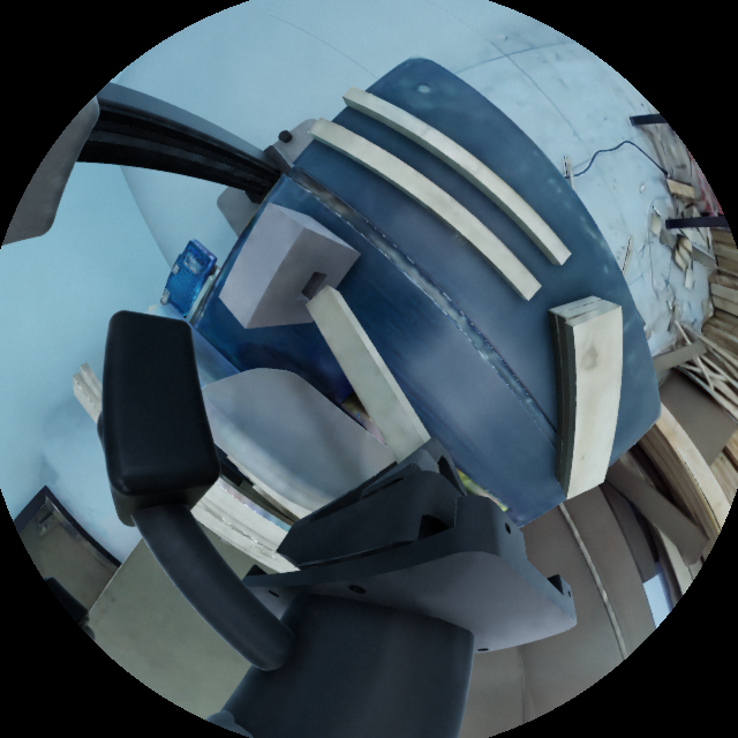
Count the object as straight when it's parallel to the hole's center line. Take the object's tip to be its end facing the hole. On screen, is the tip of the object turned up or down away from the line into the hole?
up
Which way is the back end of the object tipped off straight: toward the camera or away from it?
The back end is tipped toward the camera.
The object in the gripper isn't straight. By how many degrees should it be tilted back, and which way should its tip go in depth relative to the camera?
14°, tip toward the camera
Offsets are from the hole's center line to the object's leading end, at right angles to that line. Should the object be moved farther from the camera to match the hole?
Yes
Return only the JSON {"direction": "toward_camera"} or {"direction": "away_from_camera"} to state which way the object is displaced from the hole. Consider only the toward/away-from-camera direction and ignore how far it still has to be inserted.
{"direction": "toward_camera"}
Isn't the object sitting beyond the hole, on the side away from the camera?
No
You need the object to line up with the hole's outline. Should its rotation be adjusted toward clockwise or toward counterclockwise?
It should be adjusted toward counterclockwise.
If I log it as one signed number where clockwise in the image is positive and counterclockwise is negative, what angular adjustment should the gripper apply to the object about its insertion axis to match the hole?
-7°
